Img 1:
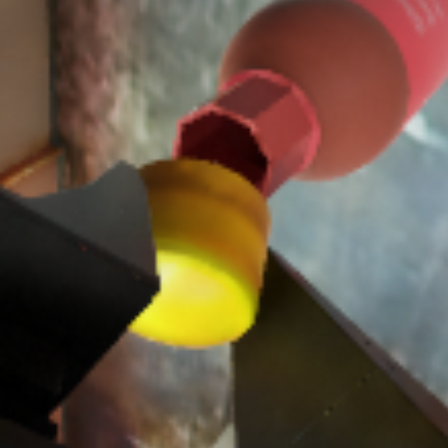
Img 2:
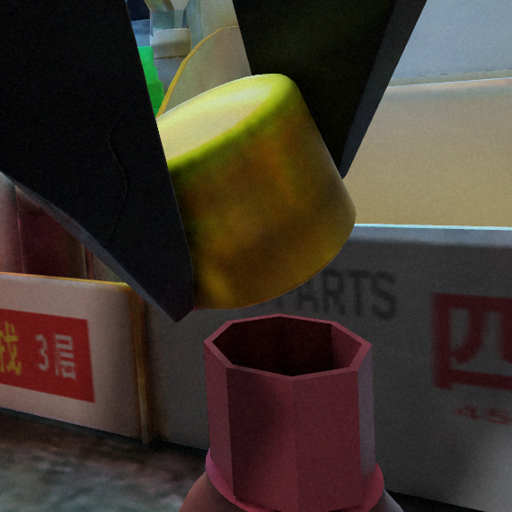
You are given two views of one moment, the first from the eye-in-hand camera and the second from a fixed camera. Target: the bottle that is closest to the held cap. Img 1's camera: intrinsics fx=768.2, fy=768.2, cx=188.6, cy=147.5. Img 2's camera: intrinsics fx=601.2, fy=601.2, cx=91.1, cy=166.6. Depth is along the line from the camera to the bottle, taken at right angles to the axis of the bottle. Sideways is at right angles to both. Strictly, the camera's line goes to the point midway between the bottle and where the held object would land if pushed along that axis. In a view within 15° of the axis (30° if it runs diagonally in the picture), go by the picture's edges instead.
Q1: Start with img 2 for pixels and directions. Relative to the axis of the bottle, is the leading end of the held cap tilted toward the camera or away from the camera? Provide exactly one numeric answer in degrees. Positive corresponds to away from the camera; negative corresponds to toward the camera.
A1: 16

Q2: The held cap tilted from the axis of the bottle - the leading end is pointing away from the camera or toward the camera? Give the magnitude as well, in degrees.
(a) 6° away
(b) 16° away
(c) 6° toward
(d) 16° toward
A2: b

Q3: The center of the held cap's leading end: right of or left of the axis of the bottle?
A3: left

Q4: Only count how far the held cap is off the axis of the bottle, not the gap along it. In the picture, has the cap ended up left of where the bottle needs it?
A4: Yes

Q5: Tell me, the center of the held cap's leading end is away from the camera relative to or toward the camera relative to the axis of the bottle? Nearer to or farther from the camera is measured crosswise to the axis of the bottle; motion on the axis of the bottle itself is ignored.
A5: toward
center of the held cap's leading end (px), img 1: (195, 206)
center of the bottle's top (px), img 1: (221, 160)
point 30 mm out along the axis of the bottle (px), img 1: (152, 215)
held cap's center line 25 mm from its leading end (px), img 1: (172, 299)
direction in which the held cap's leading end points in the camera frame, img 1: [0.20, -0.70, 0.69]
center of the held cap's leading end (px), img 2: (260, 251)
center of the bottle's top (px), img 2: (284, 342)
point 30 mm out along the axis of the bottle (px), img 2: (277, 177)
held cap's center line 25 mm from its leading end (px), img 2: (194, 129)
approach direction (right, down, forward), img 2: [0.08, 0.99, 0.11]
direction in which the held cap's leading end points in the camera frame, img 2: [0.50, 0.83, 0.24]
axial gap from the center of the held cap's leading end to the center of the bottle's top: 18 mm
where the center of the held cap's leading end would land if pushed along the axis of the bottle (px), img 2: (265, 348)
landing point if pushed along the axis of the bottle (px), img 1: (233, 174)

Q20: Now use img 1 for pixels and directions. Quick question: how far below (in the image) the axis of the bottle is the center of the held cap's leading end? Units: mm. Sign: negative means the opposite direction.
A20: 4

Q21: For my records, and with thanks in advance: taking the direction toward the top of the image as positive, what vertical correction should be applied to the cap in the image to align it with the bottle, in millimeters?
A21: +4 mm
